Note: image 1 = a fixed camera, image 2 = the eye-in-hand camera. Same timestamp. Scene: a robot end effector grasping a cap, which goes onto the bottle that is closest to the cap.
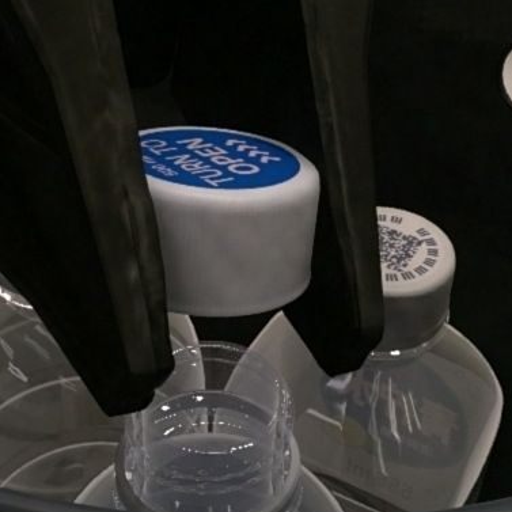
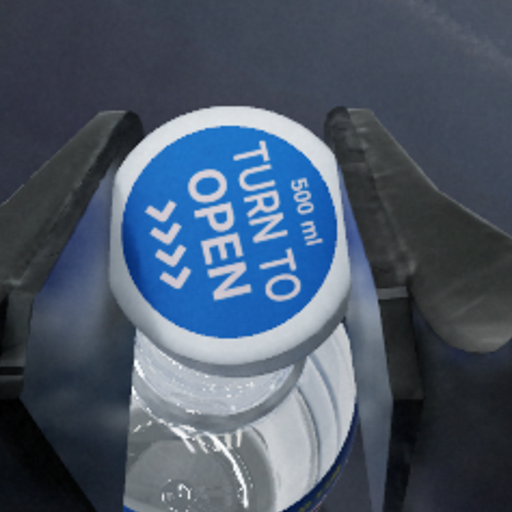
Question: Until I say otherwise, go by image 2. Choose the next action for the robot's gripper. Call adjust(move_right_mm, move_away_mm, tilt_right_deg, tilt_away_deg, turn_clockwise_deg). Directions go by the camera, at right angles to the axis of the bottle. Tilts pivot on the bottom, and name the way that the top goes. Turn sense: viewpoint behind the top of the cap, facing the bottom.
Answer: adjust(-1.1, 2.1, 6, 13, 0)
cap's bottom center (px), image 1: [203, 265]
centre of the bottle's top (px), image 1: [210, 392]
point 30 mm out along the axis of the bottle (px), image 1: [214, 242]
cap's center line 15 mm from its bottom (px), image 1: [210, 167]
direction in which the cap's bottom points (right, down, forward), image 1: [-0.11, 0.90, 0.43]
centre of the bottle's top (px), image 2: [220, 299]
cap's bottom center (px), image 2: [237, 255]
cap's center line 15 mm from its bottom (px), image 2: [229, 232]
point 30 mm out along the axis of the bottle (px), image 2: [236, 221]
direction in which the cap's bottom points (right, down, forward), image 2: [0.03, 0.29, 0.96]
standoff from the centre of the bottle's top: 24.3 mm
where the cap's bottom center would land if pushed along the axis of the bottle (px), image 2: [224, 314]
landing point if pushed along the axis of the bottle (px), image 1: [201, 384]
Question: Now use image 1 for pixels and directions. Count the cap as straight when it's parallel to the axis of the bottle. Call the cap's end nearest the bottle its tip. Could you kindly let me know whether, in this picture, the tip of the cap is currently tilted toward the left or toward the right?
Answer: The tip is tilted toward the left.
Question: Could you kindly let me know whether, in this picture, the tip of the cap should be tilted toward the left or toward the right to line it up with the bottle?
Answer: The tip should be tilted toward the right.
